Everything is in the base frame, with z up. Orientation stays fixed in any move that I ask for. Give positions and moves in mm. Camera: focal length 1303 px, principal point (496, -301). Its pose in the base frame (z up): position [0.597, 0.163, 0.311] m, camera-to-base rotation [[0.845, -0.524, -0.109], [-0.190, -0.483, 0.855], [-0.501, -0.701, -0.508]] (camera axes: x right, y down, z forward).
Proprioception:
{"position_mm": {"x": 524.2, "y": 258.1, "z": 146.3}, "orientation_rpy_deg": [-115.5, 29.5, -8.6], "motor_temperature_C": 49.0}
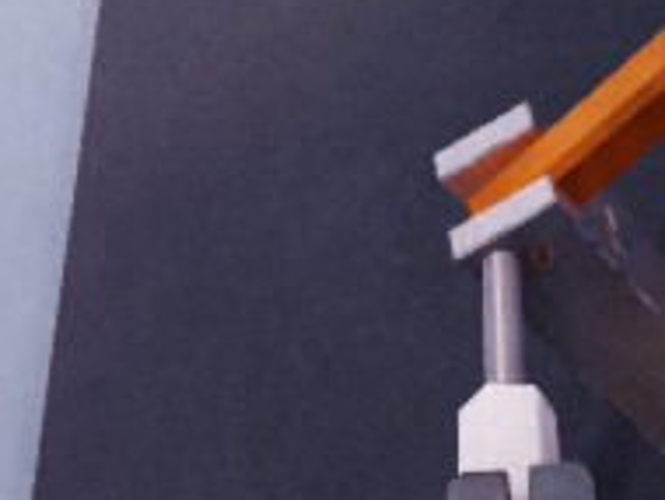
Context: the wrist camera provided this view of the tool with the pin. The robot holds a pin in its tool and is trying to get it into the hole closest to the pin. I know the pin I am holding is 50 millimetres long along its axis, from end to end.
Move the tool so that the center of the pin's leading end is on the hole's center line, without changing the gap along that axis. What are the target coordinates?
{"x": 527.5, "y": 258.1, "z": 140.3}
